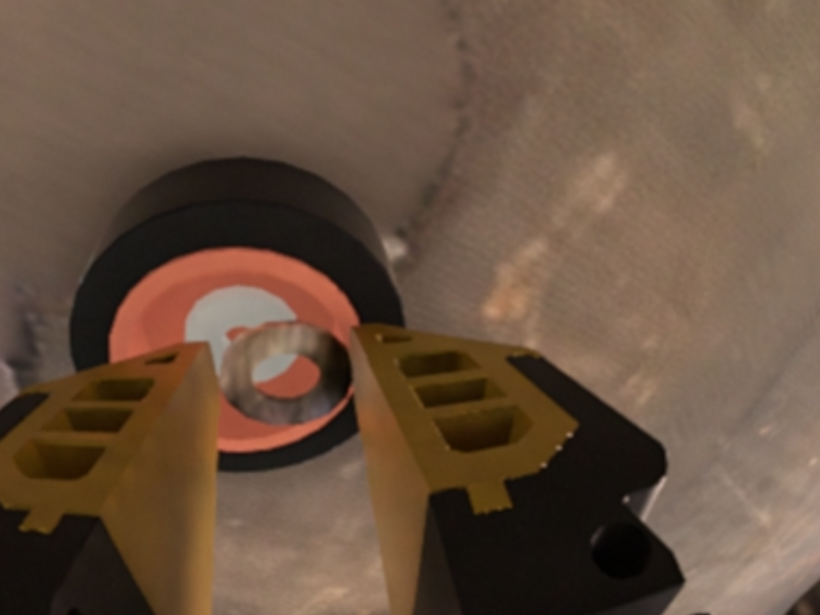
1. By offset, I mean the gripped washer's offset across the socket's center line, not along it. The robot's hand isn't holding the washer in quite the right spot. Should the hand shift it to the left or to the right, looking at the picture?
It should shift it to the left.

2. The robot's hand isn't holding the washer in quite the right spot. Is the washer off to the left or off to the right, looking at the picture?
It's off to the right.

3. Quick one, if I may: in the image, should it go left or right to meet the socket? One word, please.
left

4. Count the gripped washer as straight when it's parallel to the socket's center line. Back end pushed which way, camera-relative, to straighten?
Away from the camera.

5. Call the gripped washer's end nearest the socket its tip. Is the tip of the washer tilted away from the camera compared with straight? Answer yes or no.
yes
